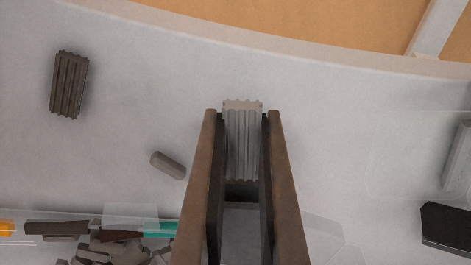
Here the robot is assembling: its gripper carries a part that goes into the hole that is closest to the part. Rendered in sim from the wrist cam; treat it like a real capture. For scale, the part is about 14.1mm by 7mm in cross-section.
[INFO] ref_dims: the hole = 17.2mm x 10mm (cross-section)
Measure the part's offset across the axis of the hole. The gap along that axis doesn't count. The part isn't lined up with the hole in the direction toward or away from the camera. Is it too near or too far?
Too far
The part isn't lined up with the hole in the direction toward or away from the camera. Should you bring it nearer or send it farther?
Nearer
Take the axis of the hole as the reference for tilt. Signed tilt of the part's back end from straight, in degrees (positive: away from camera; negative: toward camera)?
-4°
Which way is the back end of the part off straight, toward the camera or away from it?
Toward the camera, by 4°.
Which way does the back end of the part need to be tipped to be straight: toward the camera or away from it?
The back end needs to be tipped away from the camera.
